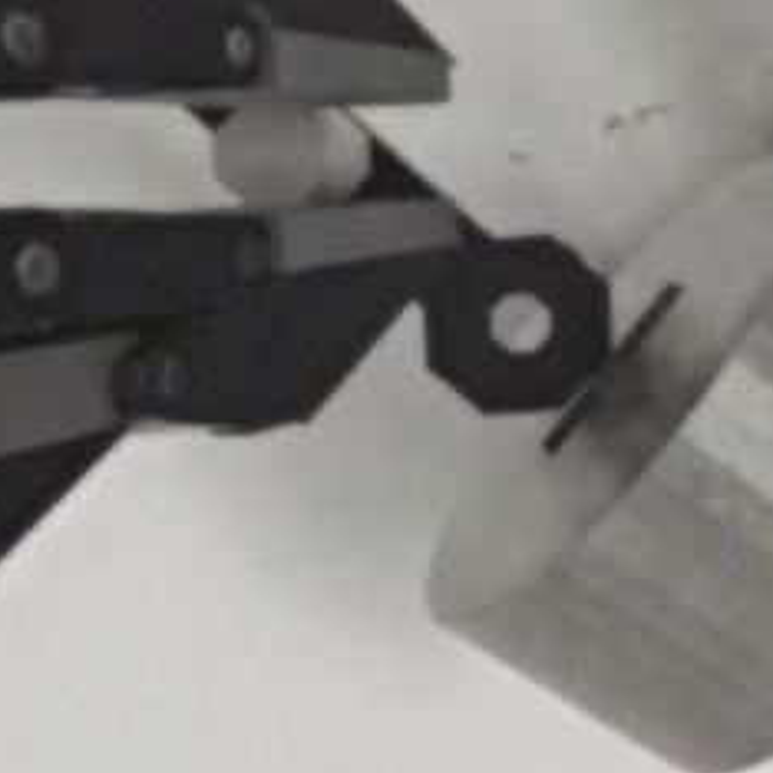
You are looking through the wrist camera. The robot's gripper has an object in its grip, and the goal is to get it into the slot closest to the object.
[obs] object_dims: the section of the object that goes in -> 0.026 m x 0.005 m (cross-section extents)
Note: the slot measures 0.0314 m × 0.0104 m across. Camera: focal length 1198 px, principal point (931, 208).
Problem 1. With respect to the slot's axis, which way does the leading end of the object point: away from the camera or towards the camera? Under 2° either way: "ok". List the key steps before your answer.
If it were straight, the object would be seen about 76° from end-on
It's seen about 86° from end-on
Its back end leans 86 - 76 = 10° away from the camera, so its leading end points towards the camera
Answer: towards
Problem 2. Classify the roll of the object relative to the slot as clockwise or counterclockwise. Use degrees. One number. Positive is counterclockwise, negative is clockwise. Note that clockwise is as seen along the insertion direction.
-11
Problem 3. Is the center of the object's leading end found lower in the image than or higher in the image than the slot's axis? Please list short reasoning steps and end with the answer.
Leading end at (587, 380), slot at (613, 365)
Gap along the axis ≈ 1.9 mm
Pushed straight in, it lands at (597, 387)
Its miss has a component of 26.7 px down in the image
Scale that way ≈ 6.87 px/mm
Offset = 26.7 / 6.87 = 3.9 mm
Answer: lower
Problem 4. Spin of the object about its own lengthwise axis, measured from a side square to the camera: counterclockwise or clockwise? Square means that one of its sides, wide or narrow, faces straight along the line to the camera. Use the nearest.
clockwise
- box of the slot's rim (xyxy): [539, 281, 686, 458]
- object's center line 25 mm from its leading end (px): (456, 268)
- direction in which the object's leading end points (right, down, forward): [0.71, 0.68, 0.18]
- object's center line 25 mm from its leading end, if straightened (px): (448, 278)
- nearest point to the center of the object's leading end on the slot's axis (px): (603, 358)
